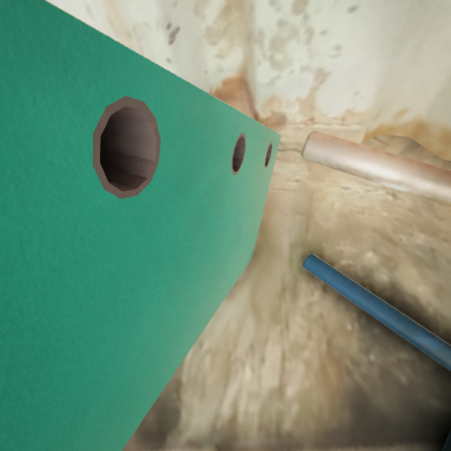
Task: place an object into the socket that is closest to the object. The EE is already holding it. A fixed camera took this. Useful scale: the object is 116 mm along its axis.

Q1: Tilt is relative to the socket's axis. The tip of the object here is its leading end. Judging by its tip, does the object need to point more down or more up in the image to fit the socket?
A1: down
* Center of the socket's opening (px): [239, 154]
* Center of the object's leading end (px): [305, 144]
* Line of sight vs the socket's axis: 73°
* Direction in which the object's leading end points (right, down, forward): [-0.89, -0.38, 0.25]
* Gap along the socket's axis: 23 mm
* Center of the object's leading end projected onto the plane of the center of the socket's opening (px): [243, 132]
